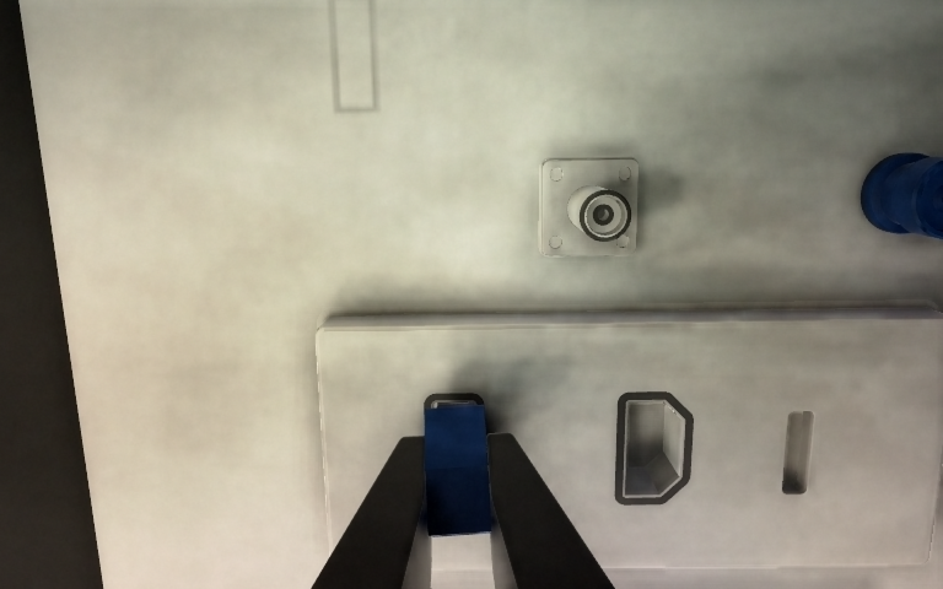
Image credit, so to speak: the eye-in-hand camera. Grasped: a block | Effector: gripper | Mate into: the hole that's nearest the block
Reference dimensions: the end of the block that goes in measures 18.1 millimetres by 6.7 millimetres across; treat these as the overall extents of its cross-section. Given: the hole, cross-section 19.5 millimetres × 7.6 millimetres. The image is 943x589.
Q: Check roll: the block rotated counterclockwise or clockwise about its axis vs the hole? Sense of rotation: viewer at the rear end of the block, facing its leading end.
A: counterclockwise
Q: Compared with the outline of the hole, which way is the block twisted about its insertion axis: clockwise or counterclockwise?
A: It's twisted counterclockwise.
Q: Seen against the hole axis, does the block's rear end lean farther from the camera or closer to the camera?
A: closer
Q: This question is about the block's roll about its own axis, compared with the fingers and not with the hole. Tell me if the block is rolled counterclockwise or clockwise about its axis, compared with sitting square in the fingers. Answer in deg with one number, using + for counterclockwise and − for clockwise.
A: 1
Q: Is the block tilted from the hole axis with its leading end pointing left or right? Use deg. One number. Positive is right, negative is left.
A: 0
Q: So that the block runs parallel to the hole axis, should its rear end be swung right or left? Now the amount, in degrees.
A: 0°
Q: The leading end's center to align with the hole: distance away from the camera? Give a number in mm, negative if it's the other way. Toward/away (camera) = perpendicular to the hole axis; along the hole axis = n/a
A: 2
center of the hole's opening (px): x=455, y=451
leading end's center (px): x=459, y=453
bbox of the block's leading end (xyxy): [437, 402, 480, 504]
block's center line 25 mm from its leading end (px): x=458, y=499
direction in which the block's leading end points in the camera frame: [-0.01, -0.03, 1.00]
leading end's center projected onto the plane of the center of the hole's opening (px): x=459, y=443
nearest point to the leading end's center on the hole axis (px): x=454, y=462
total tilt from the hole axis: 11°
